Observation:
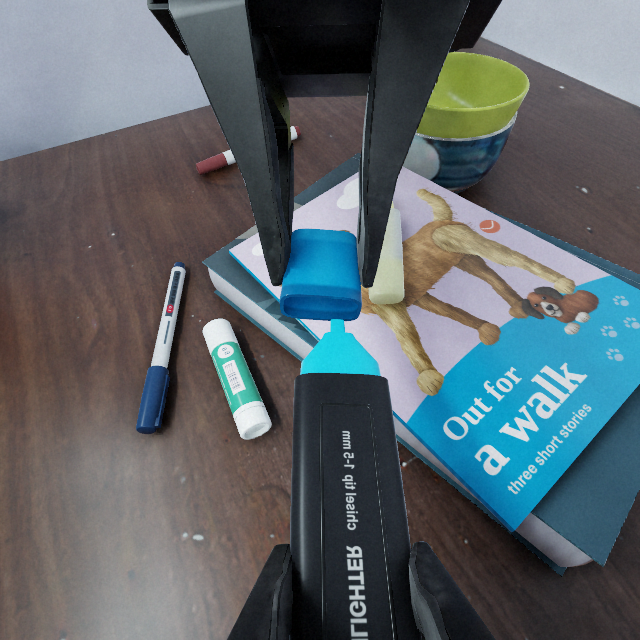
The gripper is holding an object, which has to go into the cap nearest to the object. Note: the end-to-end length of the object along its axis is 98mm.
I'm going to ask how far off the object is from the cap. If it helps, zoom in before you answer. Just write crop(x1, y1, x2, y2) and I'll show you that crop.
crop(260, 260, 430, 430)
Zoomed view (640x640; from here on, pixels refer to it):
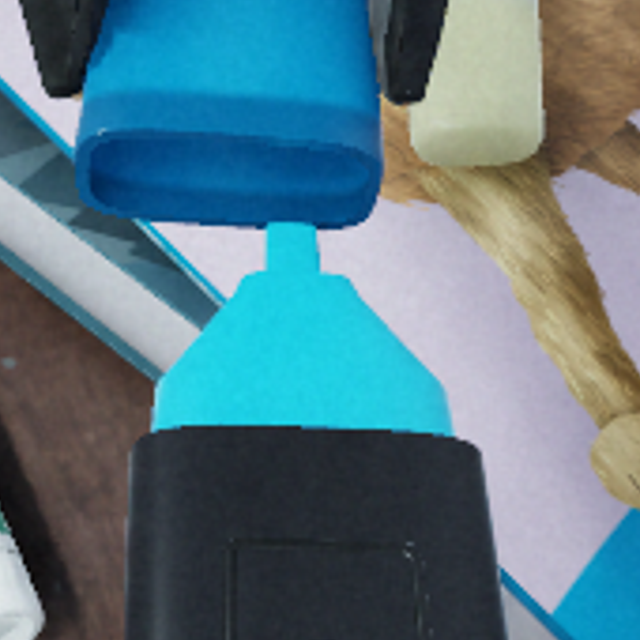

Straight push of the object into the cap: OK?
Not yet. Tilt the object's tail end 2.8° left and 5.2° farther from the camera, pivoting on its leading end. Move the object 5.6 mm left and 3.5 mm closer to the camera. Then push it straight in.

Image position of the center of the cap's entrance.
(227, 182)

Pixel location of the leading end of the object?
(290, 225)

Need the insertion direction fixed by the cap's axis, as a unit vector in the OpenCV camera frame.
[0.04, -0.81, 0.58]

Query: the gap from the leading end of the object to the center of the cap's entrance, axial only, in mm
1.9

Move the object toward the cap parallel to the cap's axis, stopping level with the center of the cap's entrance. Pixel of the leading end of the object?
(290, 208)
